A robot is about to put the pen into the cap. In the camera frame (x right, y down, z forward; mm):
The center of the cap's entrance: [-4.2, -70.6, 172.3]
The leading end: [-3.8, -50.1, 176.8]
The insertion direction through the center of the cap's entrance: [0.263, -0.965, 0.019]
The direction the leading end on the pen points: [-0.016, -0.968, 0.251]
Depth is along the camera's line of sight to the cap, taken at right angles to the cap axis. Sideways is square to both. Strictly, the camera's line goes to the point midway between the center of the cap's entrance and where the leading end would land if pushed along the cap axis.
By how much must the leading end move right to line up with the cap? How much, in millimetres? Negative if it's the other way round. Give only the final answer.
-6.3

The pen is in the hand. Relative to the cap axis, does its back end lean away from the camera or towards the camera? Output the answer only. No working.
Towards

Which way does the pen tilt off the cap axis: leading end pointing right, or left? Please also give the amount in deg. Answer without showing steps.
Left, 14 degrees

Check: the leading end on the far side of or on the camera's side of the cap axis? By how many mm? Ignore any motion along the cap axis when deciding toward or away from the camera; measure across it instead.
Far side, 4.1 mm
